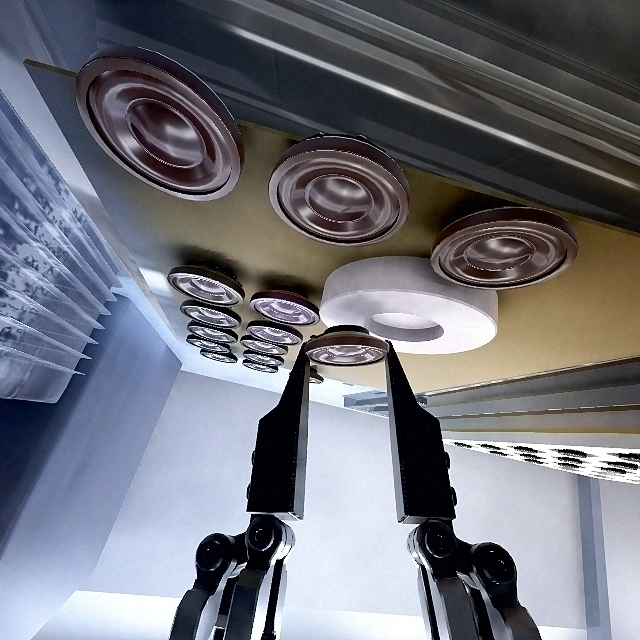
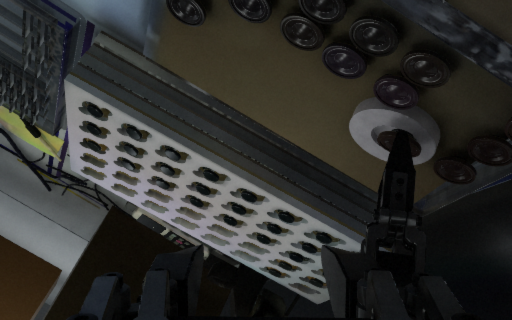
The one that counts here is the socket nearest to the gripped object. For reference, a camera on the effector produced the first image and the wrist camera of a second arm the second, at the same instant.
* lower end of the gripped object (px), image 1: [346, 331]
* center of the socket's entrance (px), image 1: [401, 328]
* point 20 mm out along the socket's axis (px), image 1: [396, 376]
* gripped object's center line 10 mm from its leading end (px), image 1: [346, 356]
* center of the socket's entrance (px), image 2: [390, 138]
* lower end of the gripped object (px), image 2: [402, 134]
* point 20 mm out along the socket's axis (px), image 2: [382, 159]
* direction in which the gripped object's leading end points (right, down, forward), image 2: [0.41, -0.87, 0.28]
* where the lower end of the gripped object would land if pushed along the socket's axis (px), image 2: [405, 127]
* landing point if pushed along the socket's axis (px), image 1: [349, 314]

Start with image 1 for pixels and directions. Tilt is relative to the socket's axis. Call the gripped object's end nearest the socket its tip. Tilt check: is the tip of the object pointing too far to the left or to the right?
left

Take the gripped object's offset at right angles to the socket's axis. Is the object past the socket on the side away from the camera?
No

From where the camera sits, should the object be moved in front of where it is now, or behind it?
behind

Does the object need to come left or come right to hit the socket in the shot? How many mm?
Right, 21.8 mm

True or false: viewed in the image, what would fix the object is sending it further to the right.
True

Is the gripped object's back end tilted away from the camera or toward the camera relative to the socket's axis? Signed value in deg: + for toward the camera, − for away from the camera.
0
